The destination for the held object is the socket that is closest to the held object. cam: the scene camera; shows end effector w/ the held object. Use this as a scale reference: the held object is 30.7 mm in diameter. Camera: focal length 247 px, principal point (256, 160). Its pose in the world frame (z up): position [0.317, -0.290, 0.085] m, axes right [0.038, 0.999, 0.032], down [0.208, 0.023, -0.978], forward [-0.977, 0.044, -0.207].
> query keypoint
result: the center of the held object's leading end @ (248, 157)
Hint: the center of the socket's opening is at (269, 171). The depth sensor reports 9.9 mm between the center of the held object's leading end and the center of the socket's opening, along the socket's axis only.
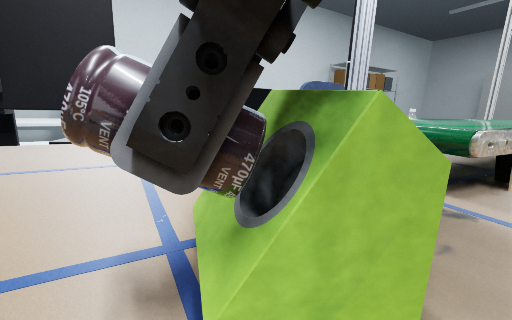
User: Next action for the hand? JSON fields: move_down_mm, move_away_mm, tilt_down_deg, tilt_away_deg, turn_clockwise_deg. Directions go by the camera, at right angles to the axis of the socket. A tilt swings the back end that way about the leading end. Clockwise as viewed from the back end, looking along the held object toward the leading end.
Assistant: {"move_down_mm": 0.1, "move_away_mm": 0.2, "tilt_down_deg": -11, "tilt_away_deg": -8, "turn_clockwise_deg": 0}

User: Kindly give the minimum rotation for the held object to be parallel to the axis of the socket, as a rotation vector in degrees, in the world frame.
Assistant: [-12, 1, 7]

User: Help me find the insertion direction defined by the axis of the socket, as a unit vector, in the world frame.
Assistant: [-0.23, 0.80, -0.55]
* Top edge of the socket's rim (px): (296, 129)
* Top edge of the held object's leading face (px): (265, 115)
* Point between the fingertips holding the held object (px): (174, 147)
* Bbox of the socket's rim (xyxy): [240, 129, 306, 218]
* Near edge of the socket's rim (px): (292, 186)
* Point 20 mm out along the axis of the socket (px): (223, 141)
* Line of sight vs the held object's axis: 78°
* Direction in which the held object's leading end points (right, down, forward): [0.90, 0.36, 0.23]
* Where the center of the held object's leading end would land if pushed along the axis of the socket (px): (270, 171)
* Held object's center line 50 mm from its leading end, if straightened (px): (100, 61)
